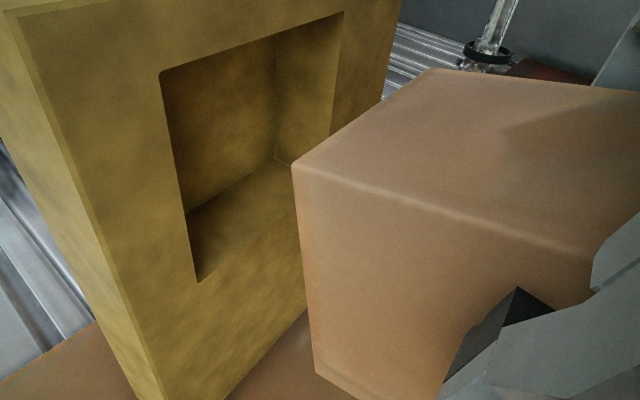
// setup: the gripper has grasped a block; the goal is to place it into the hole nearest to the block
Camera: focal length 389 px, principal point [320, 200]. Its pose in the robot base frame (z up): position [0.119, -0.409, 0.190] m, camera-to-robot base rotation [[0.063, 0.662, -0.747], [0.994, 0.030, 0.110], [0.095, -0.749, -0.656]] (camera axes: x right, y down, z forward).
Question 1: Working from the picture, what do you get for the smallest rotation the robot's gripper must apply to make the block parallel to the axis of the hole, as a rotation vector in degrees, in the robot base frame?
[-9, 7, -1]
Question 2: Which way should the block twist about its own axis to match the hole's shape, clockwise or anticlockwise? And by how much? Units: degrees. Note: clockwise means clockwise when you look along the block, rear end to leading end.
0°
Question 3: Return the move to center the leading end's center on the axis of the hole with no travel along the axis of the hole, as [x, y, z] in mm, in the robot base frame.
[-0.4, 0.4, 3.9]
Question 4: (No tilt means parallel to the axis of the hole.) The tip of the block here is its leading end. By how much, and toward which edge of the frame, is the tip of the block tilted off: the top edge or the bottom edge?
9° toward the bottom edge
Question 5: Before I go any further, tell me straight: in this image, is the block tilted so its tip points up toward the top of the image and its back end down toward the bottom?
No
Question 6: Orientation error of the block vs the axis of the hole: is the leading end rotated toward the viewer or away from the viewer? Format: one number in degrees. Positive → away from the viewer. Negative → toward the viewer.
7
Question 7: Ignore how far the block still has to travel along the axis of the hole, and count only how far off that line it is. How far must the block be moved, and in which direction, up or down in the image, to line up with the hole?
3.3 mm up
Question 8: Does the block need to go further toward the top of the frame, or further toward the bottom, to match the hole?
Further toward the top
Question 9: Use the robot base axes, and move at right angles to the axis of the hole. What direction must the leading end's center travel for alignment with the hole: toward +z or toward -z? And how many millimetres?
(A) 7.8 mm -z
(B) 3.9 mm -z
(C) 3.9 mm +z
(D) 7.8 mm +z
C
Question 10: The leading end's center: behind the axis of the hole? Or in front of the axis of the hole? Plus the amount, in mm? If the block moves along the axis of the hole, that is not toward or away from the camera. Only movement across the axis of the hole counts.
behind, 2.2 mm
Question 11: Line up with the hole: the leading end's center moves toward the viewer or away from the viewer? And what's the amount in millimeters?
toward, 2.2 mm
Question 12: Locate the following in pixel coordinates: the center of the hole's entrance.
[270, 148]
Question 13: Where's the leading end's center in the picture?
[372, 215]
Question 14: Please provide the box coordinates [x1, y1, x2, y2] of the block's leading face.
[287, 65, 429, 373]
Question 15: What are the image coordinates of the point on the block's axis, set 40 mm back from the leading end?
[547, 276]
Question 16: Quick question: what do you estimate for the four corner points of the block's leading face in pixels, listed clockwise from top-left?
[287, 162], [429, 65], [412, 240], [313, 373]
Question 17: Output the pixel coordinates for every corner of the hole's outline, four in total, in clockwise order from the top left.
[157, 72], [344, 10], [322, 183], [197, 284]
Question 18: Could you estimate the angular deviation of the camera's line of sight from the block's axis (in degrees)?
68°
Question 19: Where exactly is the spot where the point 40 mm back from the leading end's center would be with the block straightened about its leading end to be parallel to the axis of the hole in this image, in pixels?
[533, 301]
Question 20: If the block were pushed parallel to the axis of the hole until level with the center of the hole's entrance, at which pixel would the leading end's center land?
[269, 160]
